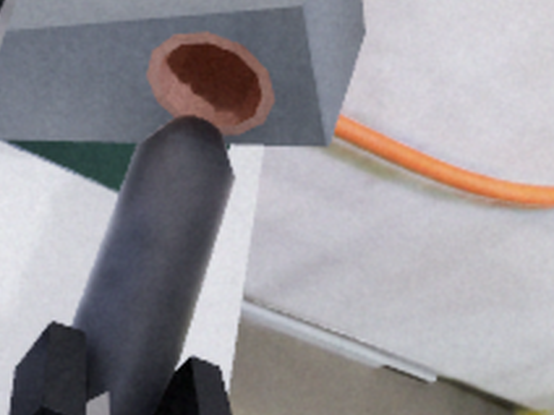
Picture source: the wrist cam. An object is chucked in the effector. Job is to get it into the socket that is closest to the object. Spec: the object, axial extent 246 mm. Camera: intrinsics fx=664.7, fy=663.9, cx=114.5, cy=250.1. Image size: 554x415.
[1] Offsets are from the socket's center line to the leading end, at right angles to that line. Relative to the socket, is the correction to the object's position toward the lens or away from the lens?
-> Toward the lens

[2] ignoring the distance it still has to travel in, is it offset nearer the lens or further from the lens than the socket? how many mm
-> further from the lens, 8.9 mm

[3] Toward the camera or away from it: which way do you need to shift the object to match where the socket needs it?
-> Toward

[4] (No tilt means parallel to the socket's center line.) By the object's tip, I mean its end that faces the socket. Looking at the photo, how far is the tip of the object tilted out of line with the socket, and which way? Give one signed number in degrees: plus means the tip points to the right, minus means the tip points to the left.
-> -5°

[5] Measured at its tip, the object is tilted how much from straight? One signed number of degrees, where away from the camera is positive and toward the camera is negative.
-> -4°

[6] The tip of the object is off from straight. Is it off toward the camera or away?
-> toward
